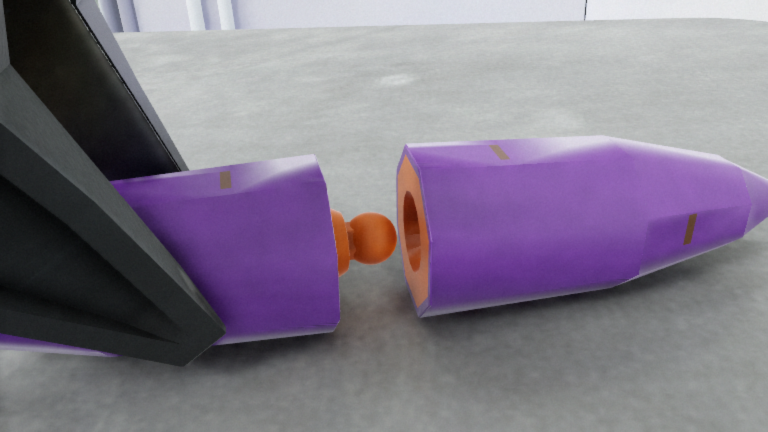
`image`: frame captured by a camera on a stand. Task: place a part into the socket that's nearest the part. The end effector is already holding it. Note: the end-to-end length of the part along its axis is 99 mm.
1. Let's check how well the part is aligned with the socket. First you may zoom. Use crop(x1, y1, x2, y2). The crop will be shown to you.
crop(200, 100, 450, 350)
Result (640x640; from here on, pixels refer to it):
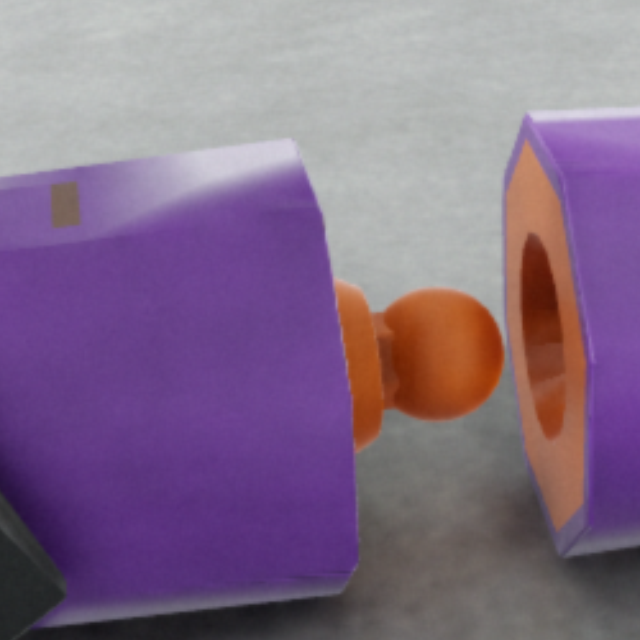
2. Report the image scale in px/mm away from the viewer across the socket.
2.2
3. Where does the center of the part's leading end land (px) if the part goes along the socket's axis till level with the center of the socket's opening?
[543, 341]
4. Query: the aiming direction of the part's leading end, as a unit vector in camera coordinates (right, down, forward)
[0.97, -0.11, 0.20]
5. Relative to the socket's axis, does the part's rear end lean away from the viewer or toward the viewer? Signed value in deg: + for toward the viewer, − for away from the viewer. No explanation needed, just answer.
3
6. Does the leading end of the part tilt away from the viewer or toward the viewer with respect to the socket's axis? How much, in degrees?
3° away
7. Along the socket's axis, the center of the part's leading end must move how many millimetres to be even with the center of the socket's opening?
3.4 mm
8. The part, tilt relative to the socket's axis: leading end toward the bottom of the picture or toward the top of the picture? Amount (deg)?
1° up
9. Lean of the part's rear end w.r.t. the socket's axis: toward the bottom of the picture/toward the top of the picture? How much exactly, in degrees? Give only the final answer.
1° down
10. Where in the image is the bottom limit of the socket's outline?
[554, 439]
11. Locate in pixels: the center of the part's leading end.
[502, 346]
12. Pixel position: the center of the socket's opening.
[543, 337]
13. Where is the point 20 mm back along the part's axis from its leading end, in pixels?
[257, 376]
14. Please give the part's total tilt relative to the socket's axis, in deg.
3
